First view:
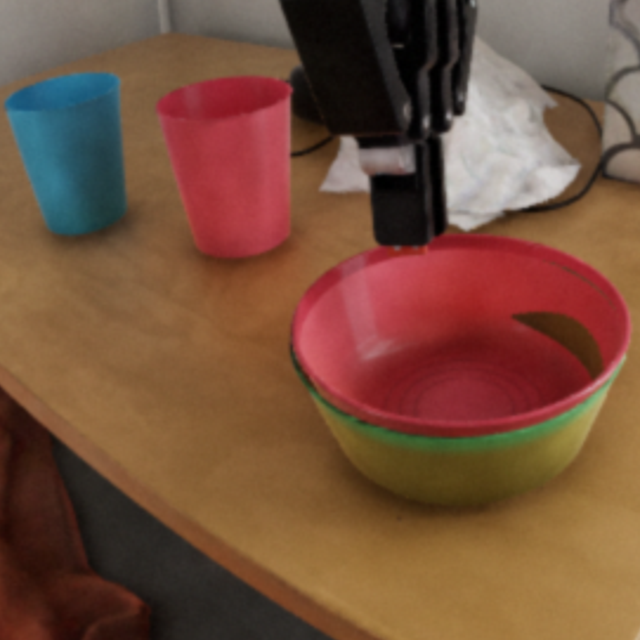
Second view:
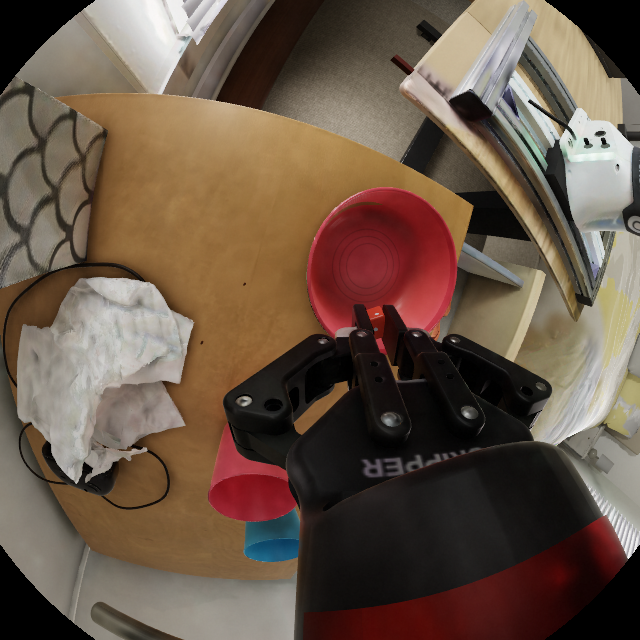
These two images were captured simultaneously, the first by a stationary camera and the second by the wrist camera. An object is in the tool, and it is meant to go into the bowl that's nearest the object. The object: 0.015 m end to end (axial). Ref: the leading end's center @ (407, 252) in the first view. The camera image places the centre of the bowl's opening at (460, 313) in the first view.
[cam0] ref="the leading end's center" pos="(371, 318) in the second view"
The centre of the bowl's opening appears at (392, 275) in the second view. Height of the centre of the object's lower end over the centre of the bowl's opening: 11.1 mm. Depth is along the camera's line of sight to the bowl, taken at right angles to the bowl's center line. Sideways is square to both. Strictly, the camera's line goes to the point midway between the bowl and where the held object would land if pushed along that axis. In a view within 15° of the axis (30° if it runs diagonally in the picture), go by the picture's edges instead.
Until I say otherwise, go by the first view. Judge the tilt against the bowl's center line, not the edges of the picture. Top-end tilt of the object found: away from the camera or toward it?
The top end is tilted 16° away from the camera.
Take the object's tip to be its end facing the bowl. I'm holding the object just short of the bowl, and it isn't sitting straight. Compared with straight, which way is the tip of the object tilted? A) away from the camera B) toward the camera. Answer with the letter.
B
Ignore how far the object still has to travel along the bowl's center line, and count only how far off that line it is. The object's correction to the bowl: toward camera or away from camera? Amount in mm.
Toward camera, 27.2 mm.
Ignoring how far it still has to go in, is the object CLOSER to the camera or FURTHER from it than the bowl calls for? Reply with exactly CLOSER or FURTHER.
FURTHER
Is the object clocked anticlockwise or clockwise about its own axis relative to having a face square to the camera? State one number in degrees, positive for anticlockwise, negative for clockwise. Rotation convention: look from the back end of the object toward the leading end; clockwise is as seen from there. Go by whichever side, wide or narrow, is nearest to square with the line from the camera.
0
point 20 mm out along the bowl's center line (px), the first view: (458, 265)
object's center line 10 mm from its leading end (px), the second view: (374, 325)
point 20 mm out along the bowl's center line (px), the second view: (407, 280)
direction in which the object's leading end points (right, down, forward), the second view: [0.01, -0.43, 0.90]
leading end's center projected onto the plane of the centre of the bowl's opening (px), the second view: (365, 313)
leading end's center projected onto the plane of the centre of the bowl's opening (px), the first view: (408, 277)
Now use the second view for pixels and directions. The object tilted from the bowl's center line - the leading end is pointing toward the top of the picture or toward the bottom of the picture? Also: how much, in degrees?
12 degrees up
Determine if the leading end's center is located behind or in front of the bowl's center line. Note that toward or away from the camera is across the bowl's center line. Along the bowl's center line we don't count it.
in front
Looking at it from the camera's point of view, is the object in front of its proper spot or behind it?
front
